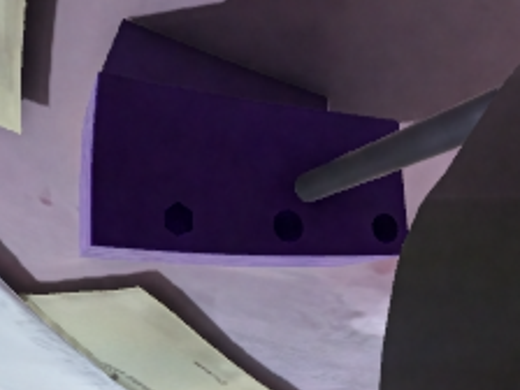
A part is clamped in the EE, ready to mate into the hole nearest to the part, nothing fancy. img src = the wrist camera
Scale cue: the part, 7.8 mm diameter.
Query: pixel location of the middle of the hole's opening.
(288, 226)

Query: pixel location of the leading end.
(306, 188)

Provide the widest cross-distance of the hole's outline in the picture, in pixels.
34

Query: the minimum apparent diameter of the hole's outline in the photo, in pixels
29

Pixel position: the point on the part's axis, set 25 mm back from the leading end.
(345, 172)

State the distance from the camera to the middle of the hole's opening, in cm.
19.2 cm

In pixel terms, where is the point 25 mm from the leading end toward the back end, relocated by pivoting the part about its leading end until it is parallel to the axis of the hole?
(344, 172)

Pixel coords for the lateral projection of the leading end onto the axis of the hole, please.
(299, 222)

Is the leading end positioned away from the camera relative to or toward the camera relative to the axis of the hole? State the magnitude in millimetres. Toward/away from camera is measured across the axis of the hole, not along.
5.9 mm away

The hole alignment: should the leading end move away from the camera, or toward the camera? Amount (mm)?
5.9 mm toward

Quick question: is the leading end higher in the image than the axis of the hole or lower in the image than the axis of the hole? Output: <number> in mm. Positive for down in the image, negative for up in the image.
-8.3

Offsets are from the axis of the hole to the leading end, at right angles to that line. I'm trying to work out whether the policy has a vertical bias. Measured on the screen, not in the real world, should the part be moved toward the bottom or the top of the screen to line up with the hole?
Bottom
